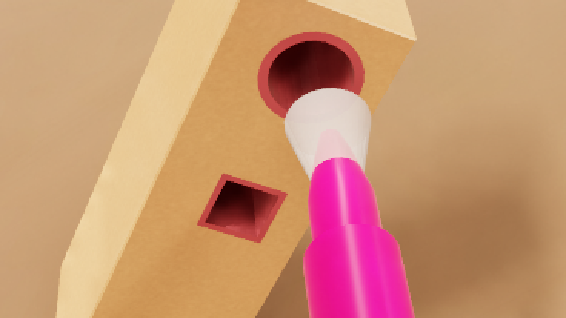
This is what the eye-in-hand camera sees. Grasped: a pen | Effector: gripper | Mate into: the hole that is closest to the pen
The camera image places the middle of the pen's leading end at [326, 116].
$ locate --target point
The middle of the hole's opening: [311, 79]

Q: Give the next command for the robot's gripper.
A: Tilt the pen's back end 4° toward the viewer, pivoting on its leading end. Shift the pen 1.5 mm to the left and 0.9 mm away from the viewer. Then slide it straight in.
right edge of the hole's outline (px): [354, 71]
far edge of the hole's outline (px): [317, 114]
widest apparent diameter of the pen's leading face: 81 px
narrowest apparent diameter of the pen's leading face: 63 px
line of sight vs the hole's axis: 33°
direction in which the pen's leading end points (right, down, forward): [-0.12, -0.72, 0.69]
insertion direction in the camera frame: [-0.11, -0.66, 0.74]
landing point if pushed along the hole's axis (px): [318, 73]
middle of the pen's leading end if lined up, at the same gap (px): [318, 122]
